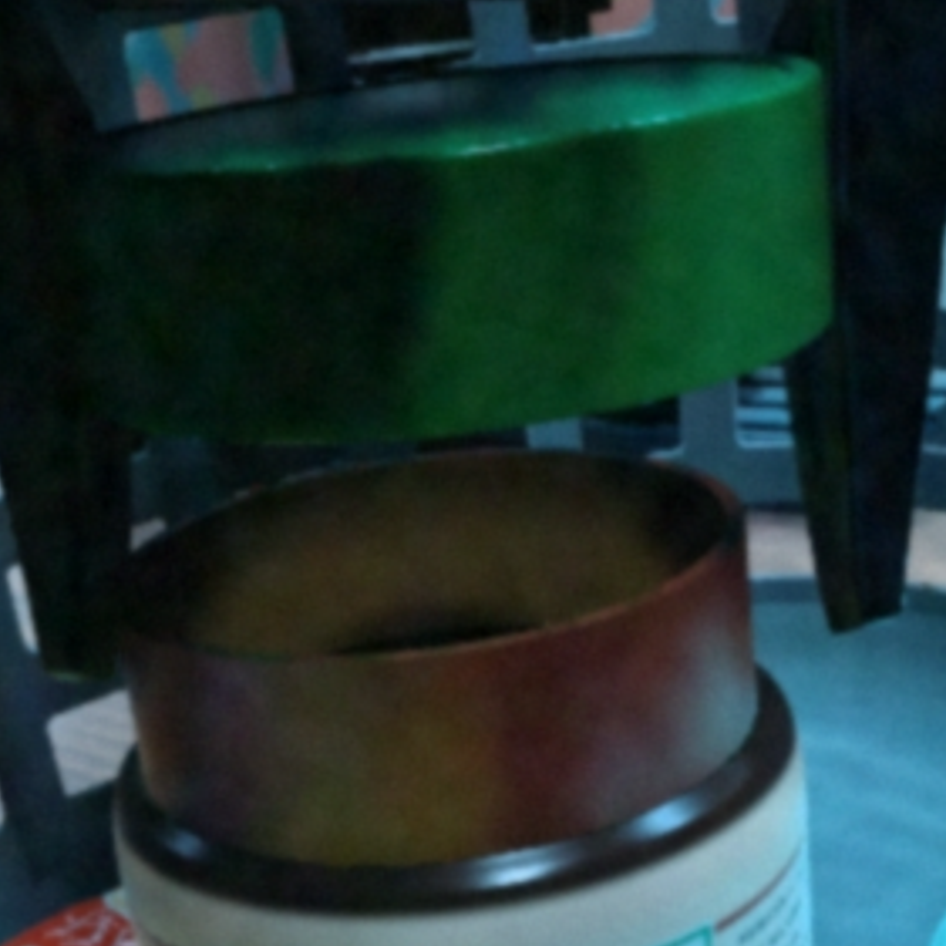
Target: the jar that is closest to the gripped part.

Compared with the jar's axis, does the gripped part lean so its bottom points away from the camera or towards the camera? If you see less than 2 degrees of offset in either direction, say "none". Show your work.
If it were straight, the gripped part would be seen about 78° from end-on
It's seen about 78° from end-on
Its top leans 78 - 78 = 0°
Answer: none
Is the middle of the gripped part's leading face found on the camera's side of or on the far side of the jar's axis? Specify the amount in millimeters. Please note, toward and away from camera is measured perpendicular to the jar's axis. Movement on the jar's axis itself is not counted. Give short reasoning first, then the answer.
Bottom at (451, 340), jar at (423, 540)
Gap along the axis ≈ 17.5 mm
Pushed straight on, it lands at (472, 524)
Its miss has a component of 9.4 px away from the camera
Scale that way ≈ 3.29 px/mm
Offset = 9.4 / 3.29 = 2.9 mm
Answer: Far side, 2.9 mm
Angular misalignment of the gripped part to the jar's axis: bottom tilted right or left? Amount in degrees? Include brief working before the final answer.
Bottom at (451, 340)
20 mm back along its center line: (427, 111)
If it were straight, that would be at (424, 111)
The difference has a component of 3.7 px right
At about 11.6 px/mm, that's 3.7 / 11.6 = 0.3 mm
Its top leans asin(0.3 / 20) = 1° that way, so its bottom points left
Answer: Left, 1 degree
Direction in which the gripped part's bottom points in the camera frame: [0.12, 0.91, 0.39]
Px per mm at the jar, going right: 10.8
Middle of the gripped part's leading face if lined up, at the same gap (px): (399, 354)
